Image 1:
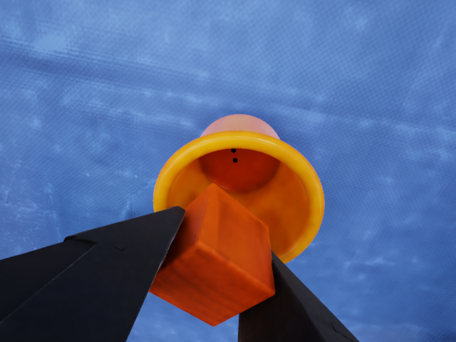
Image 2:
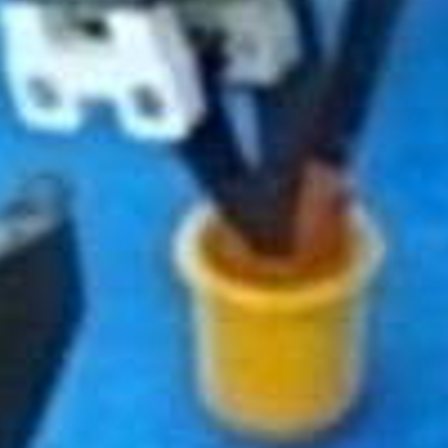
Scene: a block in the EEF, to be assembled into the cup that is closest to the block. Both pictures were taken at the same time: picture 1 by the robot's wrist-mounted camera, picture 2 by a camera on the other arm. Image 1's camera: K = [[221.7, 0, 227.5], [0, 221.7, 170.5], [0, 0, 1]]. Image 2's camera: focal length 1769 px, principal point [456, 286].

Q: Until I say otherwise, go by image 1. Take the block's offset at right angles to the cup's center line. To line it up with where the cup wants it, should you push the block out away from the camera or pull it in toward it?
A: Pull in

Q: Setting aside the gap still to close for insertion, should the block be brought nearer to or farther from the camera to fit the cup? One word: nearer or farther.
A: nearer

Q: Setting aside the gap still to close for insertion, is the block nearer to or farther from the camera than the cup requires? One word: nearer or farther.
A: farther

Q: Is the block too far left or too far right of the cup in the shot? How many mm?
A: Left, 6.5 mm

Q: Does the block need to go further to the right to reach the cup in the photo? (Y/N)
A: Y

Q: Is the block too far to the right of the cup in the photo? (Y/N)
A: N

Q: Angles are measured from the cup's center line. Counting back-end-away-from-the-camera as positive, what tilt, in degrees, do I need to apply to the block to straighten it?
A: -3.7 degrees
